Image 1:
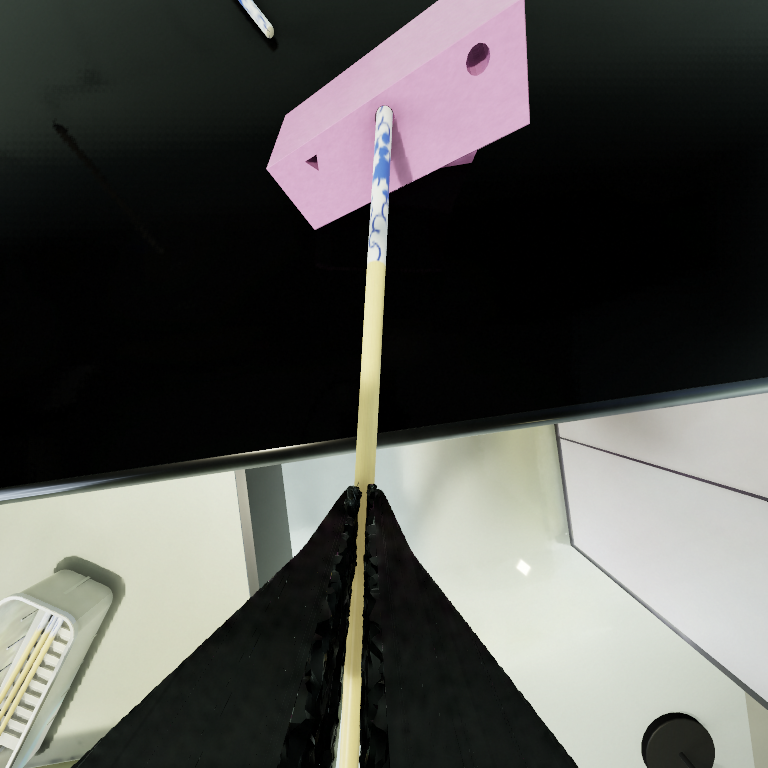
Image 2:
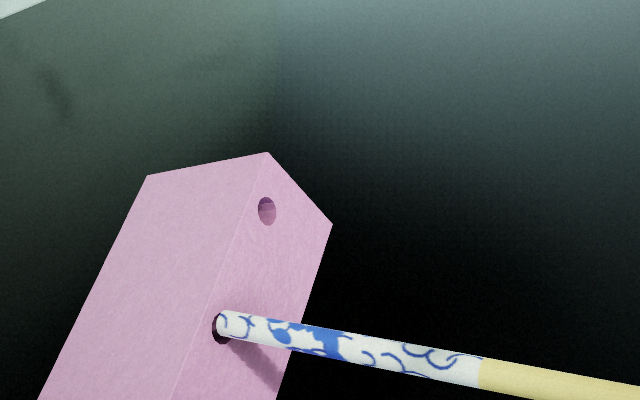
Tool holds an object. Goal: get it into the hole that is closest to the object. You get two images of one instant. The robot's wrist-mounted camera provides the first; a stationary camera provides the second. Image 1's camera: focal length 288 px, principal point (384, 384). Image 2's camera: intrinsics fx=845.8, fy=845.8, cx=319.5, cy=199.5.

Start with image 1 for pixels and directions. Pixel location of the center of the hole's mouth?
(384, 118)
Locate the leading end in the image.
(384, 113)
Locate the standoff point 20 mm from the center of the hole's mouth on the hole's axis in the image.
(382, 143)
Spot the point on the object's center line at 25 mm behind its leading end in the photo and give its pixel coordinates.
(382, 160)
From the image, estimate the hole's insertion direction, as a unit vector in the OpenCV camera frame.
[0.04, -0.91, 0.42]
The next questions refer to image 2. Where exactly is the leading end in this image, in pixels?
(222, 322)
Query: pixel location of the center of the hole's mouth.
(222, 328)
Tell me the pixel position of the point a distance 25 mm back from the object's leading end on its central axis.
(299, 337)
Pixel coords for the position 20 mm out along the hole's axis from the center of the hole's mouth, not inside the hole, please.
(278, 326)
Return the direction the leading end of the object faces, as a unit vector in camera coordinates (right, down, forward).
[-0.86, -0.08, 0.50]
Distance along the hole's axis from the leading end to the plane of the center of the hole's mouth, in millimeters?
1 mm
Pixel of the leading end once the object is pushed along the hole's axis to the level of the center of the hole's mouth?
(220, 322)
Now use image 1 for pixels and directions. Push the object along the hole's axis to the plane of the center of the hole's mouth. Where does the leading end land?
(384, 112)
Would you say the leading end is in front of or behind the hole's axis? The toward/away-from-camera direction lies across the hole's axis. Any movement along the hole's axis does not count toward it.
In front
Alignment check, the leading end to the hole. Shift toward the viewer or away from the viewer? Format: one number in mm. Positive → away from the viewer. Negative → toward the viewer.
2
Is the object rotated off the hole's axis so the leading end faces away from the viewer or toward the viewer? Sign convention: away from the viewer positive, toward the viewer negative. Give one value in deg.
-13
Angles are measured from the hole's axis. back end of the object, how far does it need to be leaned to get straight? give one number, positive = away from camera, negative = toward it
-13°
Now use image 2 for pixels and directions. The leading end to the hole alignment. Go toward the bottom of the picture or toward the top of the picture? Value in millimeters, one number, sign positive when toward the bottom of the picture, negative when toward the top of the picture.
2
